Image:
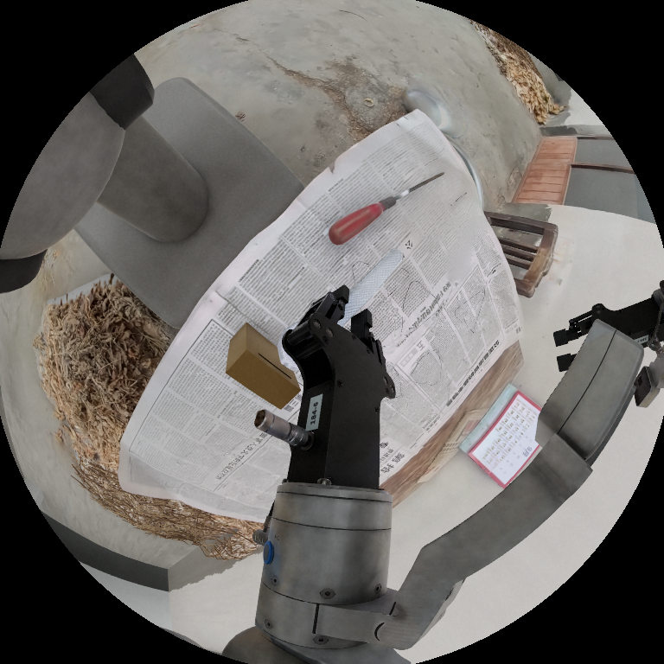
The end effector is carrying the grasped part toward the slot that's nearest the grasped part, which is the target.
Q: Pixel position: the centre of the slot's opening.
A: (275, 366)
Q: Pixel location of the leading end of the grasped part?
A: (286, 366)
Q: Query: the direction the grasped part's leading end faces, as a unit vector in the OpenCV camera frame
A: [-0.71, 0.70, 0.12]
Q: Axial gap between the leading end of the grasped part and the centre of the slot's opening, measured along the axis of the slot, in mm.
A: 9.3 mm
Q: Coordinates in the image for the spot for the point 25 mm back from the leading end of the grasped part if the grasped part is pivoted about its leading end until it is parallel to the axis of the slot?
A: (305, 347)
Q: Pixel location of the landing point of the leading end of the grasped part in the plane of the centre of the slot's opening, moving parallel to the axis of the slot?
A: (279, 373)
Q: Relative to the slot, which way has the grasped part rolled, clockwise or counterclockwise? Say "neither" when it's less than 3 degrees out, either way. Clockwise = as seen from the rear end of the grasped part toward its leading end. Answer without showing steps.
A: neither
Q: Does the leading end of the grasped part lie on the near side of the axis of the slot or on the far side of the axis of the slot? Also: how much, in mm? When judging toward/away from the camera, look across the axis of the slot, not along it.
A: Unclear from this view: somewhere between 13.0 mm to the near side and 1.0 mm to the far side. A closer look or another angle would help.
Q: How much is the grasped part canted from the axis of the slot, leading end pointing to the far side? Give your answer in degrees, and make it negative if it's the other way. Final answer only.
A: +6
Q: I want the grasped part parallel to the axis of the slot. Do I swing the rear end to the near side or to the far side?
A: far side
